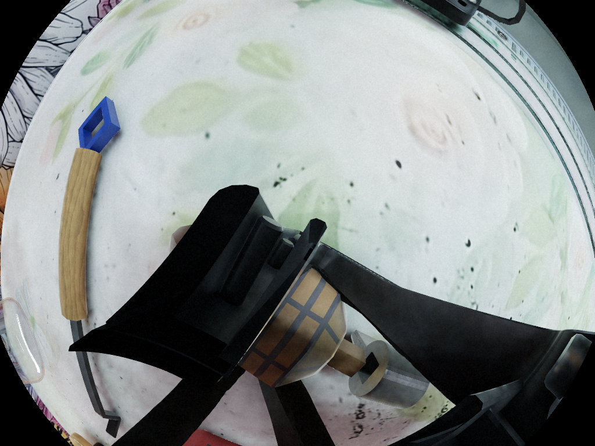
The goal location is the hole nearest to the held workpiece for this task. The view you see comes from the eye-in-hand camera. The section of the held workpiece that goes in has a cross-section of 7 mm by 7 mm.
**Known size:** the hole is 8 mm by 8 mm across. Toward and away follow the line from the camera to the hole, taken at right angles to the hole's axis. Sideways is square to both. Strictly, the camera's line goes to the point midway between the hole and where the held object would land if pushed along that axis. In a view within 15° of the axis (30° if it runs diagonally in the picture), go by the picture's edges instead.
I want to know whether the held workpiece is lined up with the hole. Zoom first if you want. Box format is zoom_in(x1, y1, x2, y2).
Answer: zoom_in(250, 290, 390, 430)
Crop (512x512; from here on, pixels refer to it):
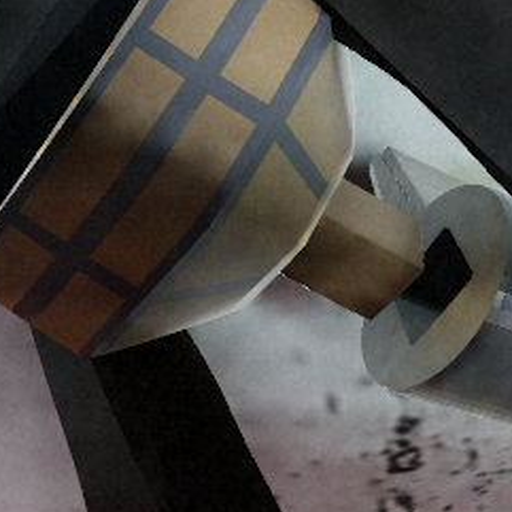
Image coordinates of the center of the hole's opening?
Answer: [430, 284]
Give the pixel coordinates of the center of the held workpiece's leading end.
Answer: [398, 271]
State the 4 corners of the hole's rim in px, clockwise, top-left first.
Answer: [447, 223], [474, 275], [411, 348], [391, 292]
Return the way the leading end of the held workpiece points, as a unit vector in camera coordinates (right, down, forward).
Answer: [0.83, 0.52, -0.19]
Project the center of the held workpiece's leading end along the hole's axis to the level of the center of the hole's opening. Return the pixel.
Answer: [417, 279]
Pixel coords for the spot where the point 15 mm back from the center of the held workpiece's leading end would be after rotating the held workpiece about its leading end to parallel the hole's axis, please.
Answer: [243, 202]
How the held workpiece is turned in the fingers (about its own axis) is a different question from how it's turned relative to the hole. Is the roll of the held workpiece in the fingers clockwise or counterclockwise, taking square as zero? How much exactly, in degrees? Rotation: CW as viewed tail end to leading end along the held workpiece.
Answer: counterclockwise, 1°
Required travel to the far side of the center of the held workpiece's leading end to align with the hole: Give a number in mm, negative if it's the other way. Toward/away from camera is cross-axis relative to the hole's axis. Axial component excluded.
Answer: -2
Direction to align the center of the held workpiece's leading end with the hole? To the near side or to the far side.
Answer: near side
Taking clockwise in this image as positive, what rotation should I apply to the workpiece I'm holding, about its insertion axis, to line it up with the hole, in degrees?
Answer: -9°
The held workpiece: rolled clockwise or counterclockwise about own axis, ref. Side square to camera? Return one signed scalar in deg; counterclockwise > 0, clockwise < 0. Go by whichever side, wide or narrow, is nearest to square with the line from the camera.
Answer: -32
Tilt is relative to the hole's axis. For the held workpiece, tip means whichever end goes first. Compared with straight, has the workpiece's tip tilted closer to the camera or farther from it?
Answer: Closer to the camera.
